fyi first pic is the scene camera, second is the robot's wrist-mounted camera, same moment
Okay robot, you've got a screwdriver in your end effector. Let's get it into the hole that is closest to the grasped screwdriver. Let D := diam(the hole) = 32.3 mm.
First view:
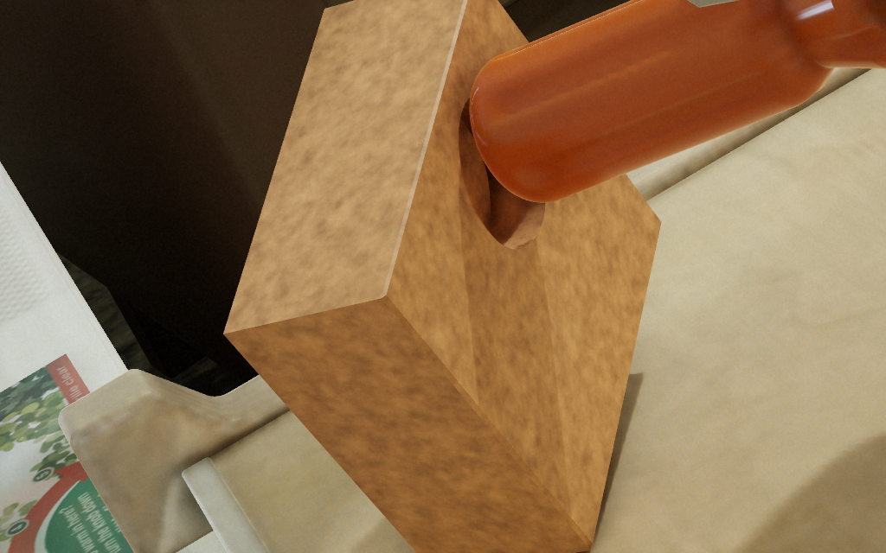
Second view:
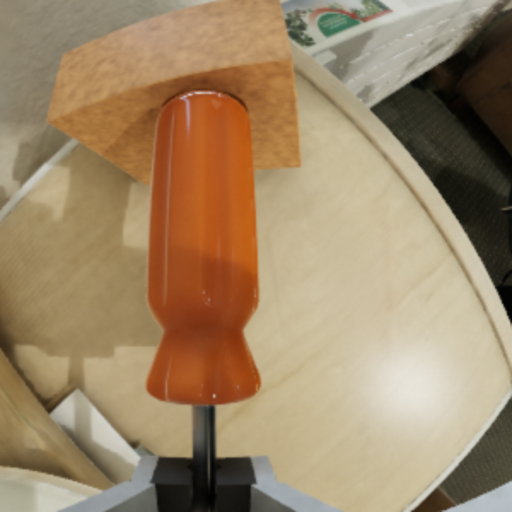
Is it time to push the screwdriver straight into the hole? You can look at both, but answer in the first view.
No. Swing the screwdriver's tail end 7° down in the image and 4° farther from the camera, pivoting on its leading end. Shift the screwdriver 0.0058 m down in the image and 0.0025 m farther from the camera. Then guide it straight in.
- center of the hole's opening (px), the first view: [502, 168]
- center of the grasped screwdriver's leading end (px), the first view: [507, 135]
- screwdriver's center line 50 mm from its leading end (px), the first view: [719, 50]
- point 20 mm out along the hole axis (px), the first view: [591, 146]
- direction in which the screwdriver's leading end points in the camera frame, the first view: [-0.77, 0.30, 0.56]
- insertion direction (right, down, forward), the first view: [-0.84, 0.19, 0.51]
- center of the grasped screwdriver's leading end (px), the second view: [203, 115]
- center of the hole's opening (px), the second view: [203, 115]
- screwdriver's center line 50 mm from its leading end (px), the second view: [202, 256]
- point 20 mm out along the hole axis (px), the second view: [203, 163]
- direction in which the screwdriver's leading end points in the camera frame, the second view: [-0.01, -0.99, 0.11]
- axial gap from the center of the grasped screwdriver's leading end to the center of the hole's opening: 0.0042 m
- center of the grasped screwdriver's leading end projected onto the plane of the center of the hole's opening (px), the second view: [203, 105]
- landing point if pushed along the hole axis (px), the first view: [489, 140]
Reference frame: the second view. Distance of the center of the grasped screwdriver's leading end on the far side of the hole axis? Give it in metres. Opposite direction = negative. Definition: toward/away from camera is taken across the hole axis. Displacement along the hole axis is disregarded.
-0.0063
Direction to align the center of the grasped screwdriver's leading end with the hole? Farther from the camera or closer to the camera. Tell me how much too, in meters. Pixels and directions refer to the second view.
farther, 0.0063 m
